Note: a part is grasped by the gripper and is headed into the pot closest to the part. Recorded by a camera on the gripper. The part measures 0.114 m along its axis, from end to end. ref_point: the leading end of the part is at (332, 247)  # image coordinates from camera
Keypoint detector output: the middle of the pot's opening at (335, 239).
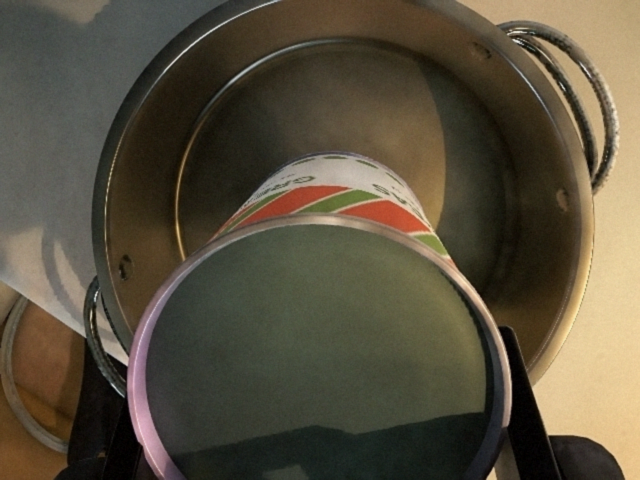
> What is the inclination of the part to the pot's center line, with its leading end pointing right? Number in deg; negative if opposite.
-1
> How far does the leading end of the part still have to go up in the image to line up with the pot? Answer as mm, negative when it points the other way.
-1
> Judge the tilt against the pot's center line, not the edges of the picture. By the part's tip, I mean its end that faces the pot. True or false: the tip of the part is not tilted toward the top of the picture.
False
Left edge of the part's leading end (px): (238, 246)
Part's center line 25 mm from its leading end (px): (330, 266)
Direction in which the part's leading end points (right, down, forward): [0.05, -0.25, 0.97]
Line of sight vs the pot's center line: 9 degrees
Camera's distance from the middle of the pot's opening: 24.2 cm
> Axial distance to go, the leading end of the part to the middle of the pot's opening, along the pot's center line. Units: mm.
Can't tell exactly when looking along the axis: roughly 3 to 29 mm. A side view would settle it.
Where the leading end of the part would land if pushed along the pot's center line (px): (335, 238)
